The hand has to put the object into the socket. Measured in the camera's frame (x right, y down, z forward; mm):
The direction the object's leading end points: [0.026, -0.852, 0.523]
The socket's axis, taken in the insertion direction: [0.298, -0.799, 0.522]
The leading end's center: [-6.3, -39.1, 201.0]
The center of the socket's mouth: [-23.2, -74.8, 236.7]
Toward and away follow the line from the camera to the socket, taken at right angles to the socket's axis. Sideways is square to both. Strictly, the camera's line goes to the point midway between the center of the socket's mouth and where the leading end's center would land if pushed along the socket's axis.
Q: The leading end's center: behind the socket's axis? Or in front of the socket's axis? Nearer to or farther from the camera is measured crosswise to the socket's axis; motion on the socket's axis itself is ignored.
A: In front

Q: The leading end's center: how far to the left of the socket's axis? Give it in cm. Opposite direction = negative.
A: -2.45

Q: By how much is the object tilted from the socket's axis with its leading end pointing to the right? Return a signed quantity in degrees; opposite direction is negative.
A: -15
